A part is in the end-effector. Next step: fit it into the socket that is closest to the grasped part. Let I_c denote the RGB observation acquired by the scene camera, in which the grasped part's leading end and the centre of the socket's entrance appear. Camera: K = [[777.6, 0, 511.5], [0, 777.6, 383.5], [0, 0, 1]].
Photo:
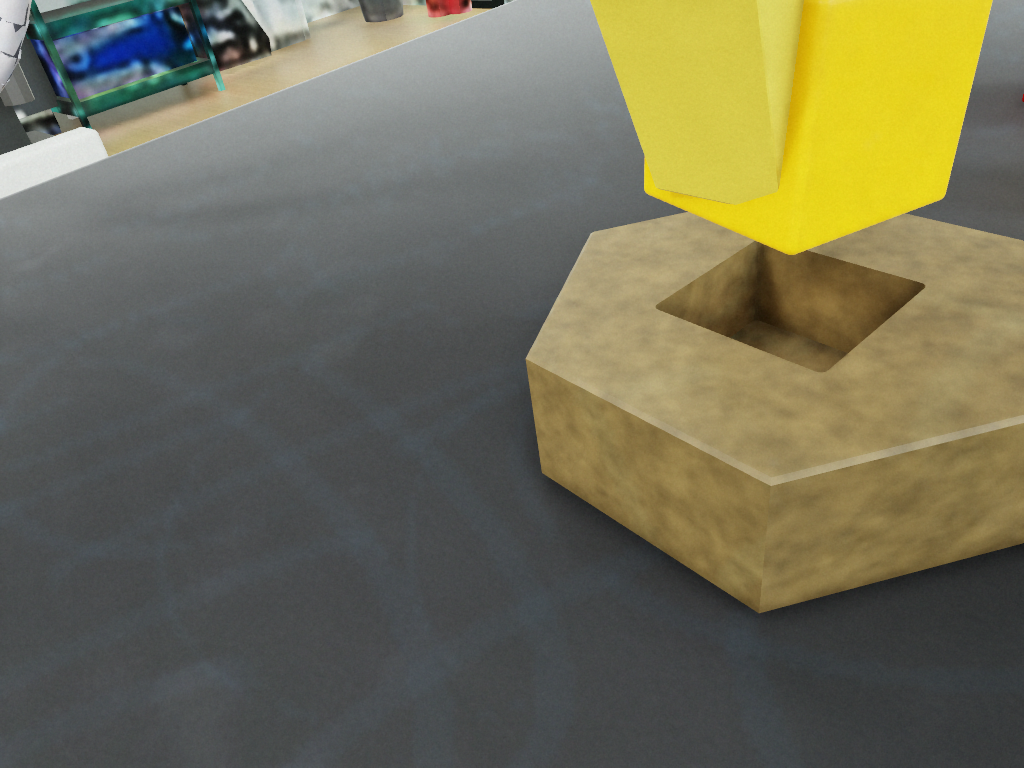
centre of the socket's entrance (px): (787, 296)
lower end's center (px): (786, 197)
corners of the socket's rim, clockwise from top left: (652, 307), (760, 237), (928, 284), (823, 374)
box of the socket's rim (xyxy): [652, 237, 928, 374]
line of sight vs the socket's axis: 60 degrees
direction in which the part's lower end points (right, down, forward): [0.08, 0.83, 0.56]
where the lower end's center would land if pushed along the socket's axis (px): (777, 307)
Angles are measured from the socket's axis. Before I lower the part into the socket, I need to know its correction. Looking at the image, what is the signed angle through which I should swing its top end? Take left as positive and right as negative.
2°
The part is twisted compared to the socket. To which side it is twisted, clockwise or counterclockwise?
Clockwise
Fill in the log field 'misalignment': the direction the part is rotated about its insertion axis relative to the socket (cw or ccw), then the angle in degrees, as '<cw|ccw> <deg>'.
cw 11
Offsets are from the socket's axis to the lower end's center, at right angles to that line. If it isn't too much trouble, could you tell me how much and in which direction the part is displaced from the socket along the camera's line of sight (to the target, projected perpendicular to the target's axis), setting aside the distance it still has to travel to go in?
3.6 mm toward the camera
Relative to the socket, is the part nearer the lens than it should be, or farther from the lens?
Nearer
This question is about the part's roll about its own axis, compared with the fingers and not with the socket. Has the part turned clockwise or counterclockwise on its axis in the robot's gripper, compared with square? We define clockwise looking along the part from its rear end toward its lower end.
clockwise
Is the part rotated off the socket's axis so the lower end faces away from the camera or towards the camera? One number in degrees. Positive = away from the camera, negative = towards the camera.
-3
